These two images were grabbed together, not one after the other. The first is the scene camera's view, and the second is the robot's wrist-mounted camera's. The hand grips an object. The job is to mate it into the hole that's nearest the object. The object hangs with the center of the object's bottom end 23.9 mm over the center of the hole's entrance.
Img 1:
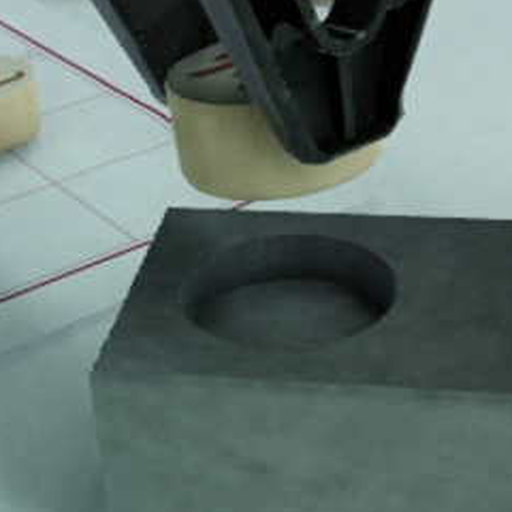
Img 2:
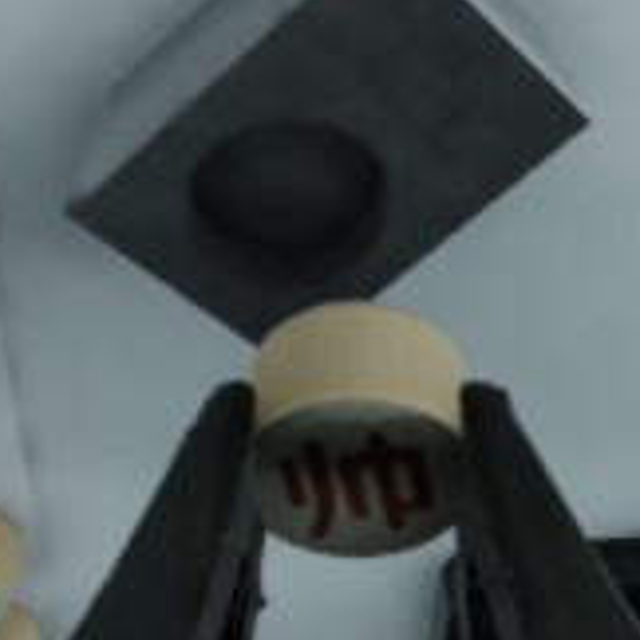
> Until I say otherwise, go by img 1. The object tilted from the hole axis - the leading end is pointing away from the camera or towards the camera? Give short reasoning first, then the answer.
If it were straight, the object would be seen about 63° from end-on
It's seen about 66° from end-on
Its rear end leans 66 - 63 = 3° away from the camera, so its leading end points towards the camera
Final answer: towards
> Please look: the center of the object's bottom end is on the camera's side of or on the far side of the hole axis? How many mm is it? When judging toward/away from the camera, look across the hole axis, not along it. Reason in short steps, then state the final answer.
Img 1: leading end at (282, 159), hole at (287, 288)
Img 2: leading end at (357, 375), hole at (287, 207)
Let g be the gap along the axis, d the offset away from img 1's camera, and s the offset to the right in img 1
s ≈ 0.3 mm
In img 1 it looks 15.6 mm out along the axis: 0.85 g + 0.52 d = 15.6
In img 2 it looks 18.9 mm out along the axis: 0.63 g - 0.45 d - 0.64 s = 18.9
Solving: g = 23.9 mm, d = -9.0 mm
Final answer: camera's side, 9.0 mm
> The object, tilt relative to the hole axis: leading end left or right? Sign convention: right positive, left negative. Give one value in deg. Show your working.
Leading end at (282, 159)
10 mm back along its center line: (271, 81)
If it were straight, that would be at (278, 82)
The difference has a component of 7.3 px left
At about 8.55 px/mm, that's 7.3 / 8.55 = 0.9 mm
Its rear end leans asin(0.9 / 10) = 5° that way, so its leading end points right
Final answer: 5
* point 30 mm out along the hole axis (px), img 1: (276, 81)
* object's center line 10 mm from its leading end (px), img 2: (357, 460)
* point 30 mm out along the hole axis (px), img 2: (290, 394)
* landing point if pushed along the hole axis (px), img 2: (341, 233)
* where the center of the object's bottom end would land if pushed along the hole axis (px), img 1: (291, 325)
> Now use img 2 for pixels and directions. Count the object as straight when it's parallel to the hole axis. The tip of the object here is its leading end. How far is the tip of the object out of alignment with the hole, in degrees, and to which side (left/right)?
5 degrees, right
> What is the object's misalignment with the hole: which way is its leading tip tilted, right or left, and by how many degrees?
Right, 5 degrees
